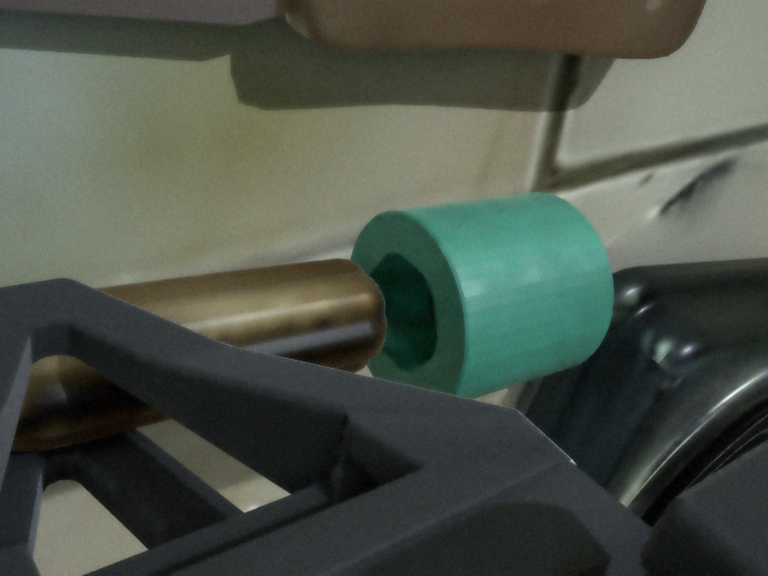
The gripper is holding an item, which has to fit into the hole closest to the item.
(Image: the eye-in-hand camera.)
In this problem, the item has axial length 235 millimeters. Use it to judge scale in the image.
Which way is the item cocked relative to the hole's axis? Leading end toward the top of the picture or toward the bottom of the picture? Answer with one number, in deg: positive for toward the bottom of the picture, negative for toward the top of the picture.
2
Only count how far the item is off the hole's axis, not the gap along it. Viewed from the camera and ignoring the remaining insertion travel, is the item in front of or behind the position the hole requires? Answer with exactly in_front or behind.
in_front
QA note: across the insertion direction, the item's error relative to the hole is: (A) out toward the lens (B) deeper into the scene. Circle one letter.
A
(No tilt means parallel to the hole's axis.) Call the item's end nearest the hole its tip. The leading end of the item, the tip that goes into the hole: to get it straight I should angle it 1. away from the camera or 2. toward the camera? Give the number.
1
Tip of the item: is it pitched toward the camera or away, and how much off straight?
Toward, 2°
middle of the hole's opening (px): [399, 313]
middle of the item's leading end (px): [374, 310]
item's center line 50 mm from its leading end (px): [108, 358]
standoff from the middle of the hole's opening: 7.4 mm
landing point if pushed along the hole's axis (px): [404, 303]
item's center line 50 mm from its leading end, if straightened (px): [112, 366]
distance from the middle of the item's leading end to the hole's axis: 3.0 mm
